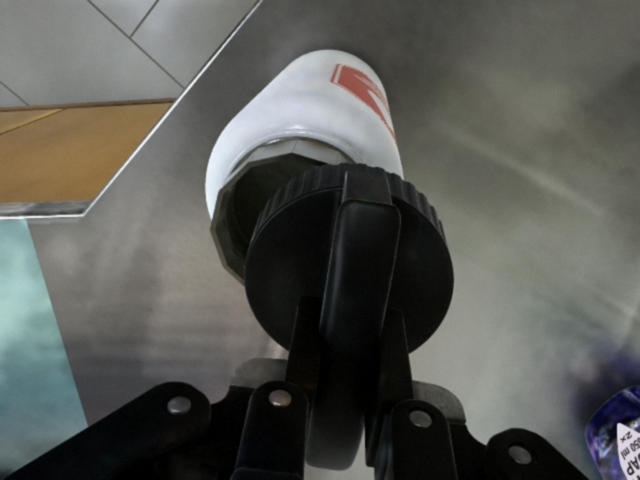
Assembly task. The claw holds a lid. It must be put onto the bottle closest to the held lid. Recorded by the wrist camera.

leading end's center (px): (348, 254)
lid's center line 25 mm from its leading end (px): (347, 290)
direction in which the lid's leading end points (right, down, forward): [0.06, -0.43, 0.90]
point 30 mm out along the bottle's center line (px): (281, 270)
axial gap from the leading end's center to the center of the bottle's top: 11.4 mm
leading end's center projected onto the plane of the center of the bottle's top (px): (349, 241)
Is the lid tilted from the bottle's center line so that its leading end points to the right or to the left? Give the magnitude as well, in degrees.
1 degree left
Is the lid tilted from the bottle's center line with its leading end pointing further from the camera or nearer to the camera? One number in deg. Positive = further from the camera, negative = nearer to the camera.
-1
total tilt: 1 degree
